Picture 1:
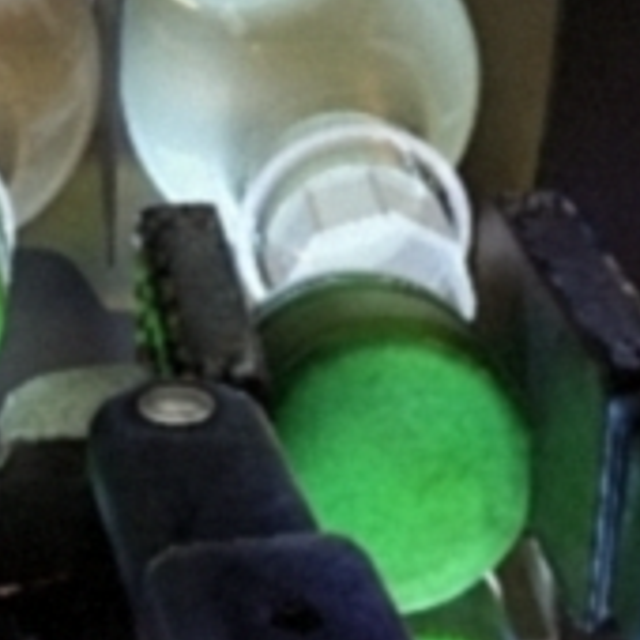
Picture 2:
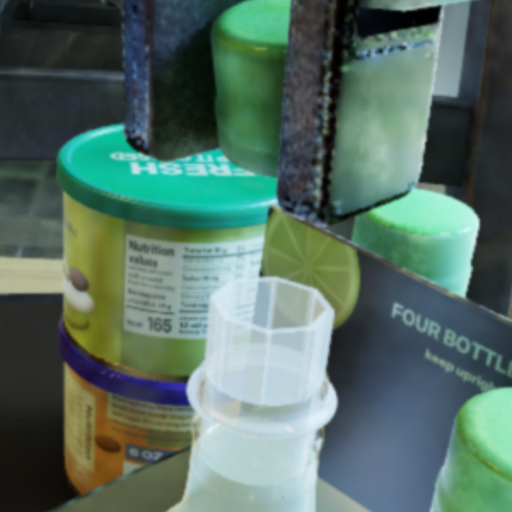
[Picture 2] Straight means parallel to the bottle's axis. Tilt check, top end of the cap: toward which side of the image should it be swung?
Right

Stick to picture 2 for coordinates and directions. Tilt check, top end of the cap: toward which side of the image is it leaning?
Left

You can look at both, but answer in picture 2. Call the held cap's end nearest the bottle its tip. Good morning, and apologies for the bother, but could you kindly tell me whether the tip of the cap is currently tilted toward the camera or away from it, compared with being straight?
Away

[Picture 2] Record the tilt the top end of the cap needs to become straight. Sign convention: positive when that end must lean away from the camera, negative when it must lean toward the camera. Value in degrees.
9°

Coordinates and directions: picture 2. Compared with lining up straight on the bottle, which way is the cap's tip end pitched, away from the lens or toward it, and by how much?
Away from the lens, 9°

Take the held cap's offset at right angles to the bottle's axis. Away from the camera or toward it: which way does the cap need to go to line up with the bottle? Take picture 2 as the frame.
away

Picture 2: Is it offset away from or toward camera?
Toward

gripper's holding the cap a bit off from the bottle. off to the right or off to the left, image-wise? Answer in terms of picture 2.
to the right
